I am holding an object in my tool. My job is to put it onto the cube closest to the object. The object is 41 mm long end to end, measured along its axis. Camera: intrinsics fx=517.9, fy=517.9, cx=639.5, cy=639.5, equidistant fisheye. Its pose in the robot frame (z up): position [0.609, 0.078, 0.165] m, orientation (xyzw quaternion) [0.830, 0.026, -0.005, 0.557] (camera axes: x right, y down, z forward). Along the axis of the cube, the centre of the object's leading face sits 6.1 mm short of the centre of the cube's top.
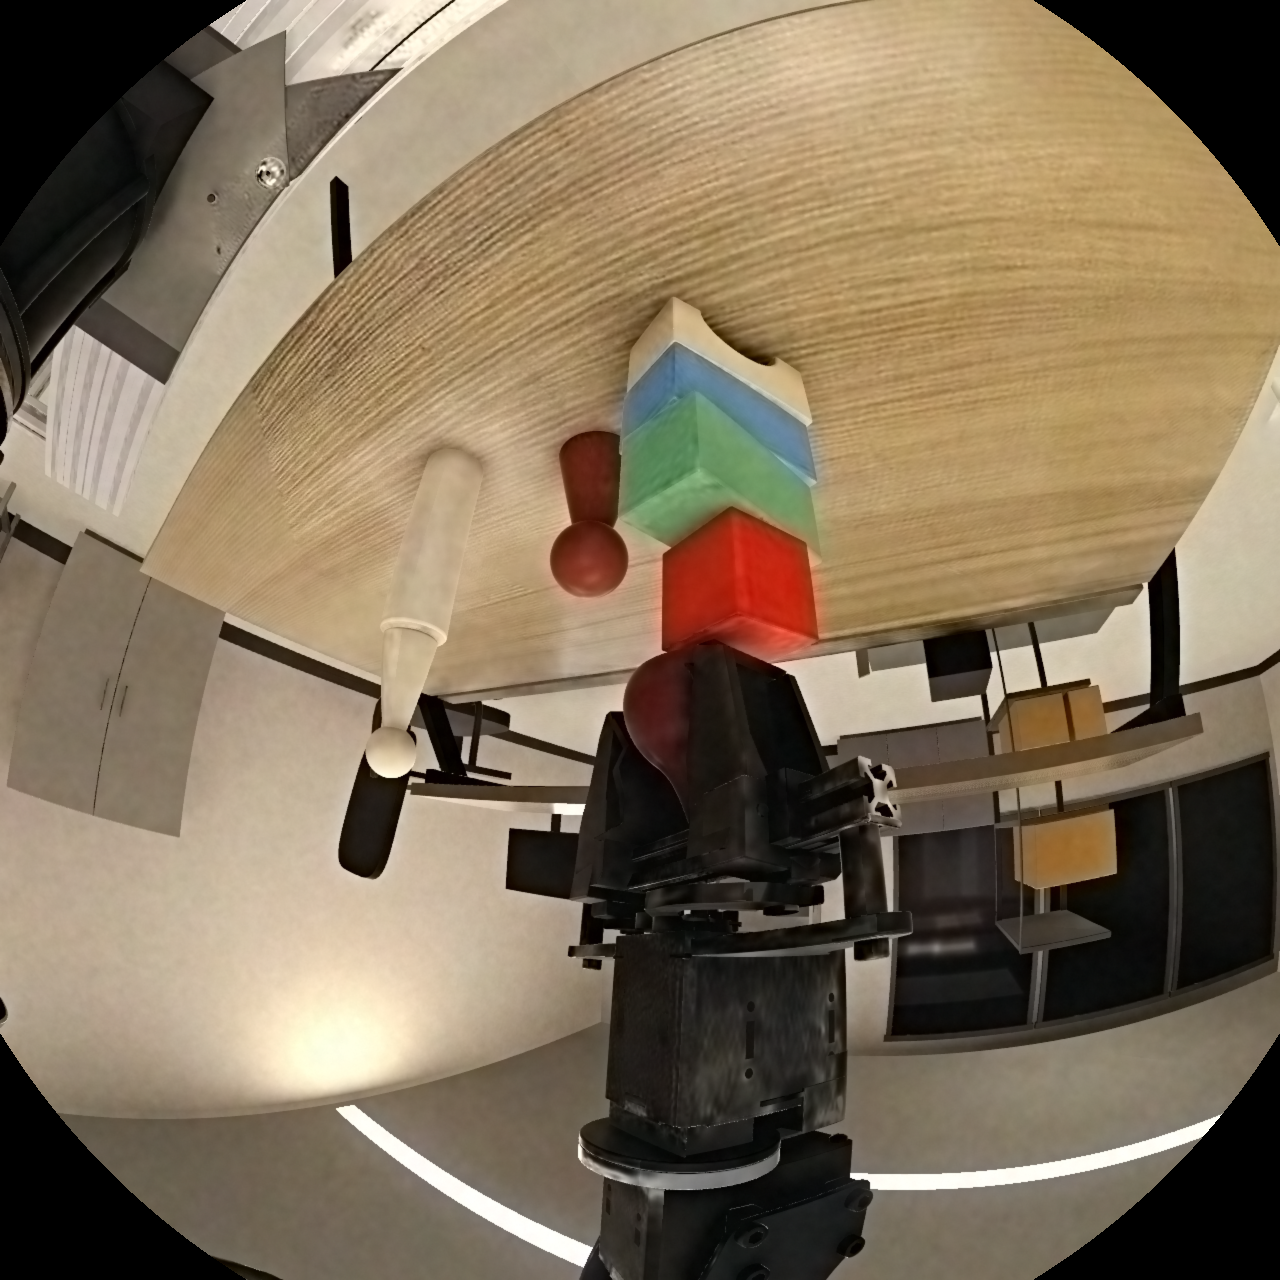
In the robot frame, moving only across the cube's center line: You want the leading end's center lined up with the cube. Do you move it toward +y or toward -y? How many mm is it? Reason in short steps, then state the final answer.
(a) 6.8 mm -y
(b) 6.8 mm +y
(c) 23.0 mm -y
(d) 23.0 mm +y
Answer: Move to the right ≈ 15.0 mm, along [0.99, 0.17, 0.00]
Move further from the camera ≈ -4.3 mm, along [0.17, -0.99, 0.00]
y: 15.0 × 0.17 + -4.3 × -0.99 = 6.8 mm
Final answer: b
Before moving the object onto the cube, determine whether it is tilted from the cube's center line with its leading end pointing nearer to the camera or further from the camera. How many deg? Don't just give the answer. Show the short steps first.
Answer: If it were straight, the object would be seen about 72° from end-on
It's seen about 62° from end-on
Its back end leans 72 - 62 = 10° nearer to the camera, so its leading end points further from the camera
Final answer: 10° further
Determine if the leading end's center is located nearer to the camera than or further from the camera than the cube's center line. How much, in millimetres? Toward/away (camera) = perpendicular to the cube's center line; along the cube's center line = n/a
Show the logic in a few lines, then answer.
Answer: Leading end at (683, 676), cube at (741, 647)
Gap along the axis ≈ 6.1 mm
Pushed straight on, it lands at (683, 654)
Its miss has a component of 5.9 px further from the camera
Scale that way ≈ 1.39 px/mm
Offset = 5.9 / 1.39 = 4.2 mm
Final answer: 4.2 mm further
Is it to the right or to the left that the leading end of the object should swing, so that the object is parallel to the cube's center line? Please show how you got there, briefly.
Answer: Leading end at (683, 676)
10 mm back along its center line: (689, 710)
If it were straight, that would be at (682, 713)
The difference has a component of 6.8 px to the right
At about 3.95 px/mm, that's 6.8 / 3.95 = 1.7 mm
Its back end leans asin(1.7 / 10) = 10° that way, so its leading end points to the left
Final answer: Right
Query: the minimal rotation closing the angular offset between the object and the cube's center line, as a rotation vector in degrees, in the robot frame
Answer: [11, -8, 0]
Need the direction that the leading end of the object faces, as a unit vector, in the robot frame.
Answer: [-0.14, -0.18, -0.97]
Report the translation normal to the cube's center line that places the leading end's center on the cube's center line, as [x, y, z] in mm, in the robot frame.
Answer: [14.1, 6.8, 0.0]
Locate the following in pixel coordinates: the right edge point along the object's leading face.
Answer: (738, 666)
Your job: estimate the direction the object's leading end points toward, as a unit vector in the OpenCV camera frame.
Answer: [-0.11, -0.84, 0.53]
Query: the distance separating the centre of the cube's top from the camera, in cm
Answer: 13.3 cm
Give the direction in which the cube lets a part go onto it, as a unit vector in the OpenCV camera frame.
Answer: [0.04, -0.92, 0.38]
